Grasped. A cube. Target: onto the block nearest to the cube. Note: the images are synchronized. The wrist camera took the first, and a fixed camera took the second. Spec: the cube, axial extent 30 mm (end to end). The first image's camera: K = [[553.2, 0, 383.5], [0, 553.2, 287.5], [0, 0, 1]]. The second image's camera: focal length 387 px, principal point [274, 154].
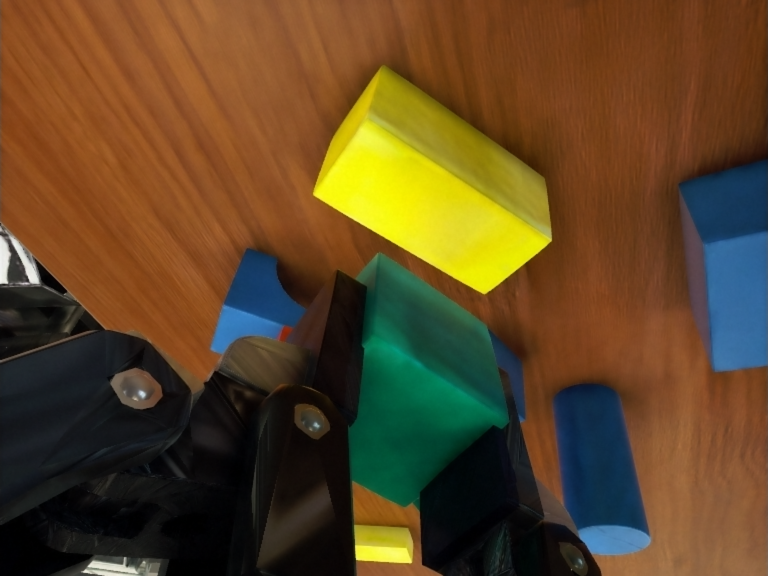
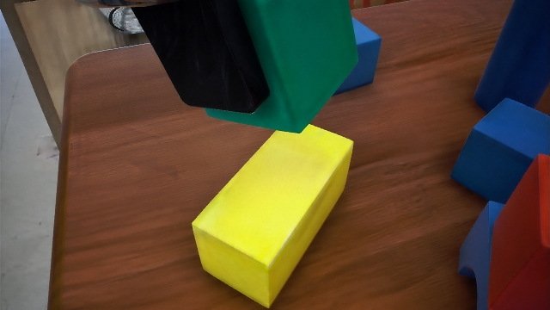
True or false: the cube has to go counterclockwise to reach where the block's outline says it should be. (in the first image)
True.
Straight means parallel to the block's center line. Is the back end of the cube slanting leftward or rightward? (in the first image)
It slants rightward.
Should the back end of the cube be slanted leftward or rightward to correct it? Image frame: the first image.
It should be slanted leftward.
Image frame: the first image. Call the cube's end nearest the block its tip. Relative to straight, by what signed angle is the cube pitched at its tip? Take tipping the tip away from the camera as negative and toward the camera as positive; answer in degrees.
-17°
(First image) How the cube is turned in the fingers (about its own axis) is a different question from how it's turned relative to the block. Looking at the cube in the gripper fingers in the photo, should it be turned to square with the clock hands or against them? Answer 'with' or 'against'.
against
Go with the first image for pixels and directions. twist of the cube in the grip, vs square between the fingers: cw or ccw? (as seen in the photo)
cw
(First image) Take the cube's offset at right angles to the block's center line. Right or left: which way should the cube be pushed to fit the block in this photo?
It should be pushed to the right.
